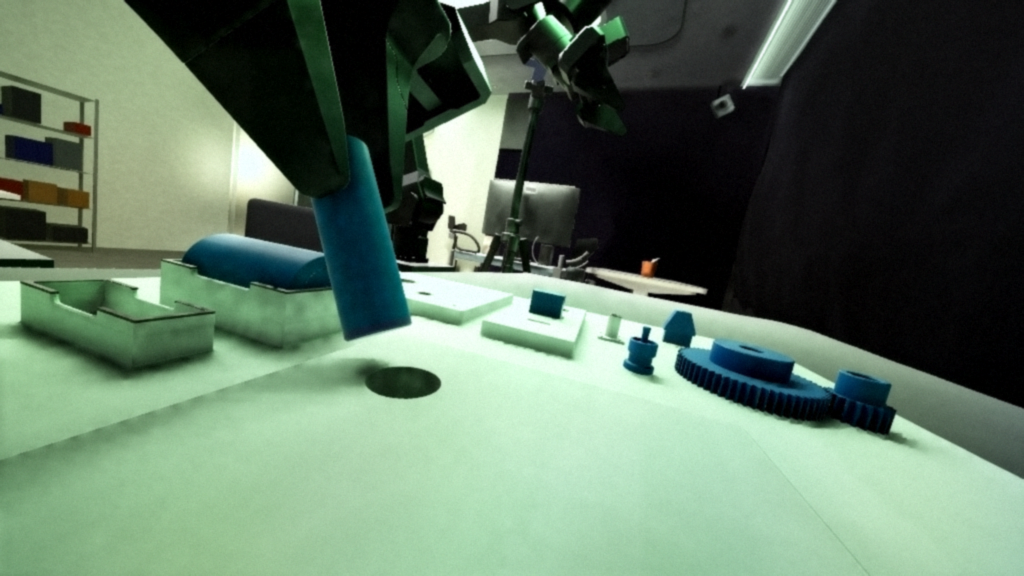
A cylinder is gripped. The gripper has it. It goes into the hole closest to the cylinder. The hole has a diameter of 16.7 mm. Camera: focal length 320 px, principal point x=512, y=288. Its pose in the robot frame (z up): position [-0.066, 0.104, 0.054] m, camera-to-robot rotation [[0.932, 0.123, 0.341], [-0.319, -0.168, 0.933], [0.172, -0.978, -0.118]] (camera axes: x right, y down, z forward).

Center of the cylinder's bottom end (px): x=380, y=333
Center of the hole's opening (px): x=404, y=380
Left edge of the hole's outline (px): x=365, y=379
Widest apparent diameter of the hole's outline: 76 px
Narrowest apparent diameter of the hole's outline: 32 px
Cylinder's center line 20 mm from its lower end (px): x=361, y=257
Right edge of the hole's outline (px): x=440, y=381
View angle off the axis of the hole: 65.2 deg
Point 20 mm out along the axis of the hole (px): x=416, y=297
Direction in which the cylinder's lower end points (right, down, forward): [0.26, 0.96, -0.07]
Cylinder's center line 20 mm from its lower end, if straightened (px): x=390, y=254

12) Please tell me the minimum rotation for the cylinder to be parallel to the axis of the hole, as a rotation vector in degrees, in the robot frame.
[18, 20, 0]

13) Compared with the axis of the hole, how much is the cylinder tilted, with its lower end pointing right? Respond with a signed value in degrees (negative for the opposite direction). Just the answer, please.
20.1

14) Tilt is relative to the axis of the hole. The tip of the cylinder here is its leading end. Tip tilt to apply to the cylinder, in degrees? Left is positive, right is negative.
+20.1°

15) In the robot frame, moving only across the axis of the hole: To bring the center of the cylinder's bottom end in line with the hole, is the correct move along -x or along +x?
+x

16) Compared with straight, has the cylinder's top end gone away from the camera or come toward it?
Away

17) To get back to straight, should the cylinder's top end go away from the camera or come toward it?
Toward

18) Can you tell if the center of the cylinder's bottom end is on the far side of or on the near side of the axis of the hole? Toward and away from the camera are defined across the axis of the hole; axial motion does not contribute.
Far side

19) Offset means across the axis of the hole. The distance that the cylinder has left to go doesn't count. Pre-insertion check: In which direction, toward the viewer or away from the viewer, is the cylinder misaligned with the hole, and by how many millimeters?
Away from the viewer, 9 mm

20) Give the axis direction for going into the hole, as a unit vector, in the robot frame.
[0.00, 0.00, -1.00]
